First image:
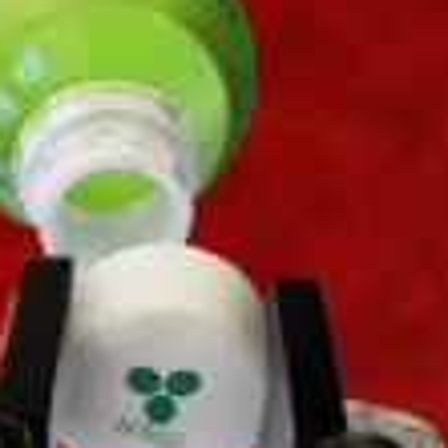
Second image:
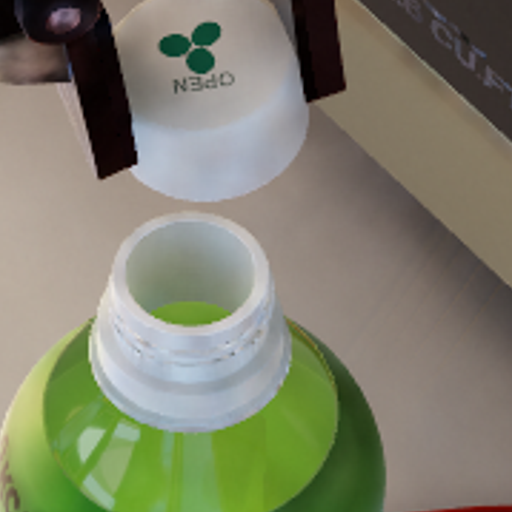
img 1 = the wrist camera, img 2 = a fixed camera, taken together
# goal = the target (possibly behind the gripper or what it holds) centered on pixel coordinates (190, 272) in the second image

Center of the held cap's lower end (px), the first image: (163, 330)
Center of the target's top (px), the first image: (115, 223)
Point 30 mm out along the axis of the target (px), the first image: (131, 327)
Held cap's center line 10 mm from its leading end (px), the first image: (162, 371)
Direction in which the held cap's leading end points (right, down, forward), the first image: [-0.07, -0.42, 0.91]
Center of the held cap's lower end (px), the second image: (211, 125)
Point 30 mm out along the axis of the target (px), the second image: (191, 156)
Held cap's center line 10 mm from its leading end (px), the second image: (204, 86)
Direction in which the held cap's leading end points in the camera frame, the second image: [0.14, 0.52, 0.84]
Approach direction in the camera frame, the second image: [0.02, 0.56, 0.83]
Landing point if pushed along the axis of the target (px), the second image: (210, 256)
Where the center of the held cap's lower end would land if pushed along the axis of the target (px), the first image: (140, 214)

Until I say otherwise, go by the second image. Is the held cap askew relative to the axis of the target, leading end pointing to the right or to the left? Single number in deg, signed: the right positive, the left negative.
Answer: +7

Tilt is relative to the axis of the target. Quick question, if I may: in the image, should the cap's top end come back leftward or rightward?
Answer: It should come back 7° rightward.

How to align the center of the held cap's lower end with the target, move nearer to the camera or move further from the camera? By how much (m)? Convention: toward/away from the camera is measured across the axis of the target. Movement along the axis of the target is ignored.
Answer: 0.003 m nearer

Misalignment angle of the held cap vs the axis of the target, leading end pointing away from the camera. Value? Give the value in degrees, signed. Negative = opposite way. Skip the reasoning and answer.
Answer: +2
